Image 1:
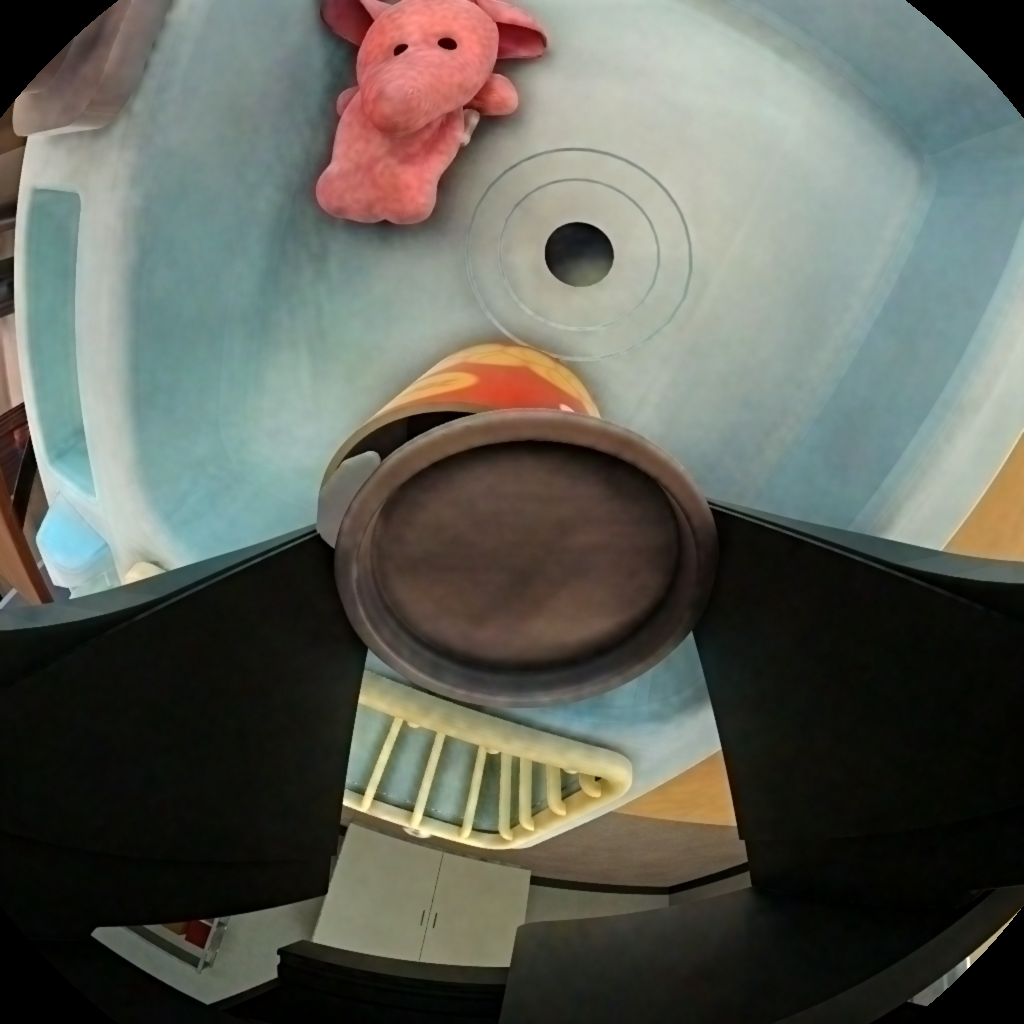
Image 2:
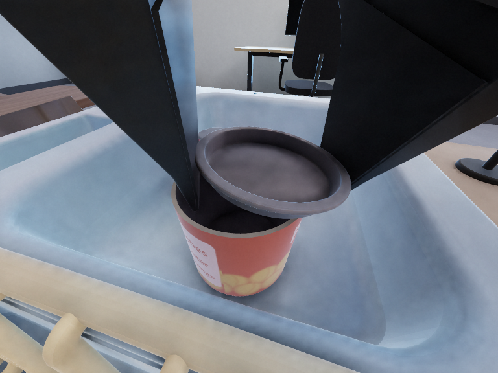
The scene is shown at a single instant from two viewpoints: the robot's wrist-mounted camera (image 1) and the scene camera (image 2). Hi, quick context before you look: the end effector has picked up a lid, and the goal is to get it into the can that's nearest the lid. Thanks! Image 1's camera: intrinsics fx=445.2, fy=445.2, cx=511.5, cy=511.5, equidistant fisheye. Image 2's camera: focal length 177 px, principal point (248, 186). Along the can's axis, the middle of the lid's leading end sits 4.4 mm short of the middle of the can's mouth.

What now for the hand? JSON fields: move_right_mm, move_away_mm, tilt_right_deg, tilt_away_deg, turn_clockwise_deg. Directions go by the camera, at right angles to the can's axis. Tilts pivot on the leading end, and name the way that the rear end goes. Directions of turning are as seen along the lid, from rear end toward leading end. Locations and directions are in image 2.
{"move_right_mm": -12.7, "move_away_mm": -3.5, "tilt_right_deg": -8, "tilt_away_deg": -2, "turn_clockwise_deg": 0}
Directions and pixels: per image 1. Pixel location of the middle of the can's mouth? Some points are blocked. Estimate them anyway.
(462, 554)
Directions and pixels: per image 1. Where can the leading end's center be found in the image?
(527, 571)
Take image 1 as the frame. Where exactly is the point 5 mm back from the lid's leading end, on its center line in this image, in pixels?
(528, 589)
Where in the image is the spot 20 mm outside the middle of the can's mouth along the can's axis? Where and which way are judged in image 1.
(436, 631)
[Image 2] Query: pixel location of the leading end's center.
(269, 171)
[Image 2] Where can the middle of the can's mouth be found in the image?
(241, 181)
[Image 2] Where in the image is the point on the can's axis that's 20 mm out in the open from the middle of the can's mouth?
(241, 142)
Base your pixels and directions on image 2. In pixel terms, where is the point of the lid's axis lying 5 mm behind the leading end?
(271, 162)
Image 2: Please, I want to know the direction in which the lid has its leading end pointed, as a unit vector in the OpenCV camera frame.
[-0.17, 0.77, 0.61]
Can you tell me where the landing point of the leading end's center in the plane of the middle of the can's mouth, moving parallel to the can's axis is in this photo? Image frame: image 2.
(268, 178)
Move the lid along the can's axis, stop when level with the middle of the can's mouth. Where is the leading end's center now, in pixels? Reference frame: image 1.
(529, 556)
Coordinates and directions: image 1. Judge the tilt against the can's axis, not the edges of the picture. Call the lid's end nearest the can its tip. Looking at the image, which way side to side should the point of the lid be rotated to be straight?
Right
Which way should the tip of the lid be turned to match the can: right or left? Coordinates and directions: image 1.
Right
